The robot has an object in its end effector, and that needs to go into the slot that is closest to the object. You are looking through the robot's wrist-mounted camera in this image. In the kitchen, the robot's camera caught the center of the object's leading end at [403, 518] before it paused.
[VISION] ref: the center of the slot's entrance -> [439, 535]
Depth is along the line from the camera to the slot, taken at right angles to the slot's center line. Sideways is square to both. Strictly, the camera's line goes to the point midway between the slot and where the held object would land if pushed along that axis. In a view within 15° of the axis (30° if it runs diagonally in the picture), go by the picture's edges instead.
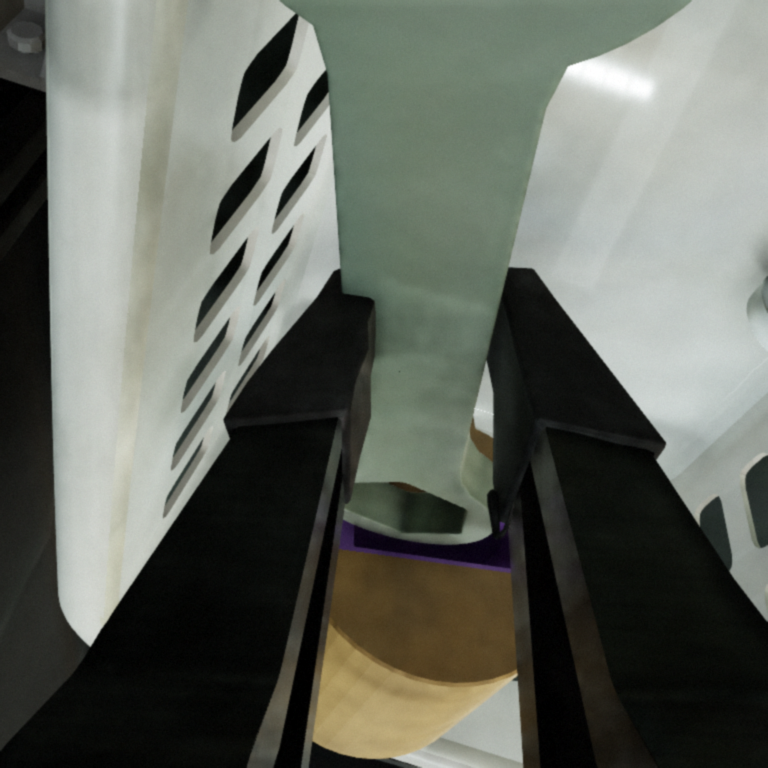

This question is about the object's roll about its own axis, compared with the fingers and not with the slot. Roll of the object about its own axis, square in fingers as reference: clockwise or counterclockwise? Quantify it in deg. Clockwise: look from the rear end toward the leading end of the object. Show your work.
Across its leading end, its midline runs from [370, 511] to [436, 526]
Square in the fingers, that would run from [369, 517] to [436, 520]
So it's rolled about 10° clockwise
=> clockwise, 10°
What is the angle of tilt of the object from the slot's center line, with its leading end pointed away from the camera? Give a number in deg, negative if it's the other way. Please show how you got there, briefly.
Leading end at [403, 518]
50 mm back along its center line: [413, 417]
If it were straight, that would be at [491, 385]
The difference has a component of 61.3 px toward the camera
At about 4.45 px/mm, that's 61.3 / 4.45 = 13.8 mm
Its rear end leans asin(13.8 / 50) = 16° that way, so its leading end points away from the camera
=> 16
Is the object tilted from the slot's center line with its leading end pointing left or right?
right
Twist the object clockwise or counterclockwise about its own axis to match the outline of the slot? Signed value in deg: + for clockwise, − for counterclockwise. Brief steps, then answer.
Across its leading end, its midline runs from [370, 511] to [436, 526]
Matched to the slot, that would run from [369, 517] to [436, 520]
So it's rolled about 11° clockwise
=> -11
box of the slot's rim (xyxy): [353, 499, 522, 570]
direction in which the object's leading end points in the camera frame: [-0.02, 0.47, 0.88]
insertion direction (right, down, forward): [-0.29, 0.58, 0.76]
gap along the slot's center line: 2.1 mm
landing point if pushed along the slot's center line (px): [400, 523]
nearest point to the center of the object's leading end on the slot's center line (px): [442, 530]
